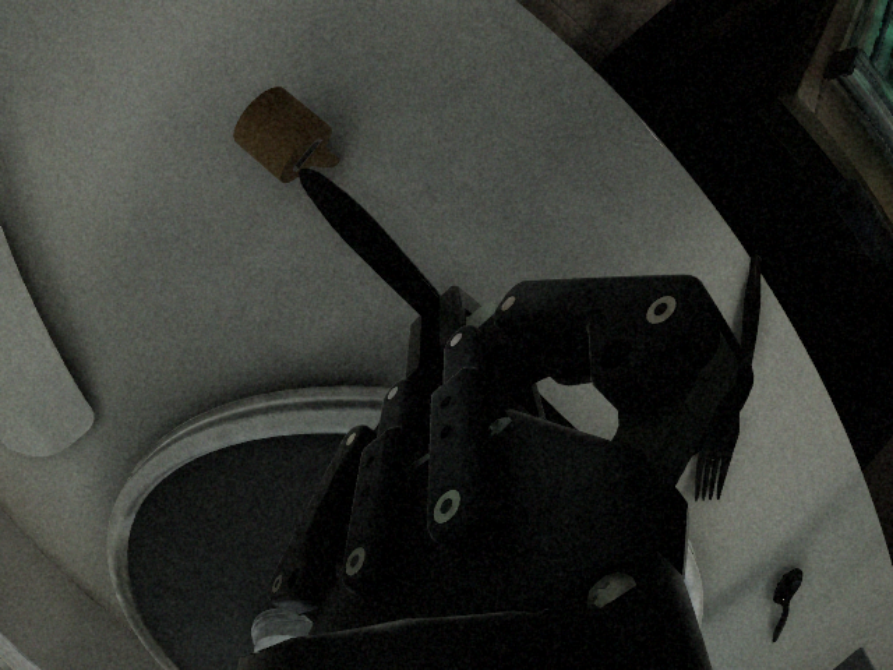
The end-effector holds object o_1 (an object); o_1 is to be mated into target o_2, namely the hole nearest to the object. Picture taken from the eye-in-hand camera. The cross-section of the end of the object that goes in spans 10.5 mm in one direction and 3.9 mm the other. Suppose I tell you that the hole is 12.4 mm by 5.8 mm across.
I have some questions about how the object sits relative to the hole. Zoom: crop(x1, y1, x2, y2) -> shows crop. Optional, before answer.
crop(250, 90, 410, 250)
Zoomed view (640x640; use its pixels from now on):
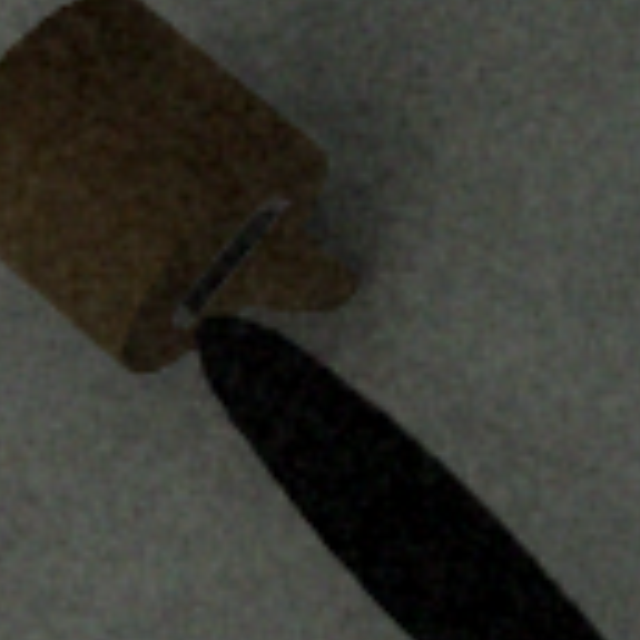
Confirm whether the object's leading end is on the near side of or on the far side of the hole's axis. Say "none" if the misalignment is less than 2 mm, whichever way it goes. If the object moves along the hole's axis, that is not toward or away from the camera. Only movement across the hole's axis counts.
near side
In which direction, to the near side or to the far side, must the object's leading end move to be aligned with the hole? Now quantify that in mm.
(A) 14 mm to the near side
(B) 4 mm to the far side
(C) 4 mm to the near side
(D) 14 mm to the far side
B
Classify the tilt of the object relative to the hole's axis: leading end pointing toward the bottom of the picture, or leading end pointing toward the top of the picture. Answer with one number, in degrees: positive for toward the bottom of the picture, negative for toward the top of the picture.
-4
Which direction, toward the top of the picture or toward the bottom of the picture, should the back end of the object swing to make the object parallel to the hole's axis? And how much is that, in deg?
4° up
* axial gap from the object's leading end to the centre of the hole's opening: 4 mm
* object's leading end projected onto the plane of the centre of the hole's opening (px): (176, 298)
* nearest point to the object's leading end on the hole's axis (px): (253, 284)
